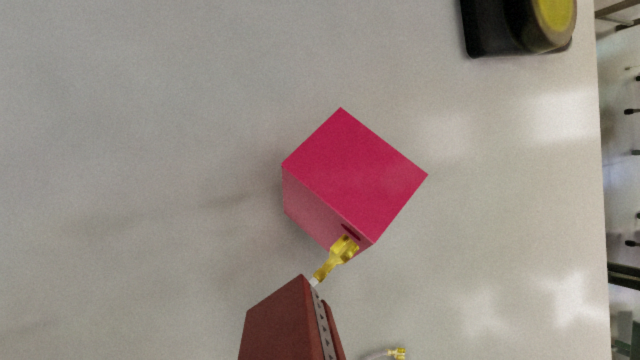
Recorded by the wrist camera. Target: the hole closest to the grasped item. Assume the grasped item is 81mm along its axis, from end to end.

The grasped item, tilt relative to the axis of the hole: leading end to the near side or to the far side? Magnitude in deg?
far side, 9°

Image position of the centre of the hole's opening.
[350, 232]

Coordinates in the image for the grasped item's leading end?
[352, 239]

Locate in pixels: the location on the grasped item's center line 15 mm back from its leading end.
[324, 273]

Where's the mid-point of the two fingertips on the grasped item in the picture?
[289, 311]

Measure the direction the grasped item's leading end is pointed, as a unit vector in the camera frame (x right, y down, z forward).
[0.64, -0.60, 0.48]

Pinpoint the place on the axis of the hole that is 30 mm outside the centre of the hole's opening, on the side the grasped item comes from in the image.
[291, 304]

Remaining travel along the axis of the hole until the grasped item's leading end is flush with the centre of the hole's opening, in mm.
1.7 mm

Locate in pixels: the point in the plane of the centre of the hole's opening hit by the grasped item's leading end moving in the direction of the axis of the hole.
[355, 236]
